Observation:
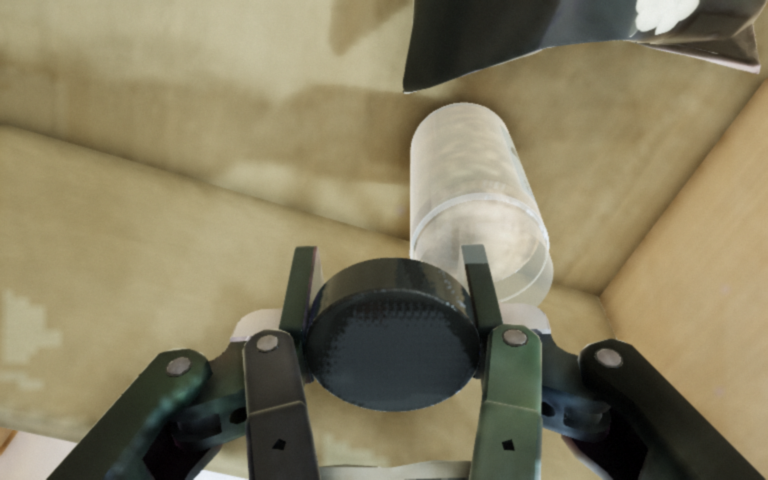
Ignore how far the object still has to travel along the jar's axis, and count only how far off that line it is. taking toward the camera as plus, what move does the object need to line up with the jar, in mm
+0.8 mm

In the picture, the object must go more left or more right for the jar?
More right

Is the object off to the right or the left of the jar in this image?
The left

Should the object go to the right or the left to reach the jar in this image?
The right
